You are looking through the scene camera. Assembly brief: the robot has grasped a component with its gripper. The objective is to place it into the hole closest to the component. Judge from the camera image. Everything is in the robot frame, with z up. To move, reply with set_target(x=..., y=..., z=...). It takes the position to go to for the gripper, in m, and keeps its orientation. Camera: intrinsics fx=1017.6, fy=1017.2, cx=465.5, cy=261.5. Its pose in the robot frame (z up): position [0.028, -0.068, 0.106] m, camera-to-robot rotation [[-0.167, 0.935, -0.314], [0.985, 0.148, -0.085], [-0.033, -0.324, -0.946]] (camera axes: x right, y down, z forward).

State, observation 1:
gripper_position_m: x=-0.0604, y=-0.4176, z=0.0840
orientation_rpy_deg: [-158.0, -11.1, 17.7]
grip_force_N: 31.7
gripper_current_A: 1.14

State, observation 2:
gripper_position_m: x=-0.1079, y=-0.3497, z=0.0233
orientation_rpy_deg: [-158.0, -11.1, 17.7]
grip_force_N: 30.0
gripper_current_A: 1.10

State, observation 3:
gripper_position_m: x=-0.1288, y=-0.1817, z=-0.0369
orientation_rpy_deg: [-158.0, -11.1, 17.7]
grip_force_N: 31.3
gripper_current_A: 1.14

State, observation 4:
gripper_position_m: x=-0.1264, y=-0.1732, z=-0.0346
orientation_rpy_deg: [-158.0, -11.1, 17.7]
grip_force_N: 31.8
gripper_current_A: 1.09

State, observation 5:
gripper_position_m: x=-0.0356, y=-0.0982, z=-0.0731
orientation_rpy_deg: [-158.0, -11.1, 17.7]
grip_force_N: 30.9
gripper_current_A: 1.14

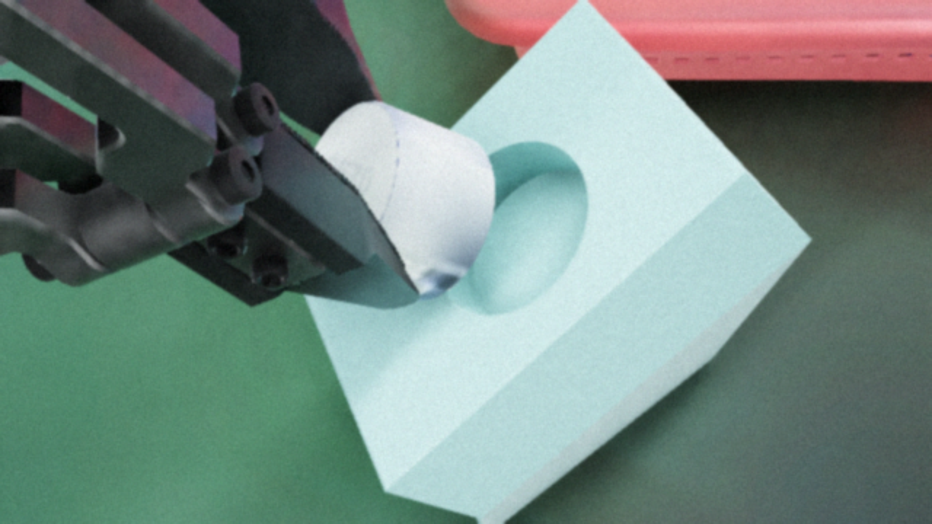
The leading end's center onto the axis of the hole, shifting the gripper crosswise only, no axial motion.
set_target(x=-0.0358, y=-0.0891, z=-0.0666)

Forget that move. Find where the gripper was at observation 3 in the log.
x=-0.1288, y=-0.1817, z=-0.0369

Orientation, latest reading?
[-158.0, -11.1, 17.7]
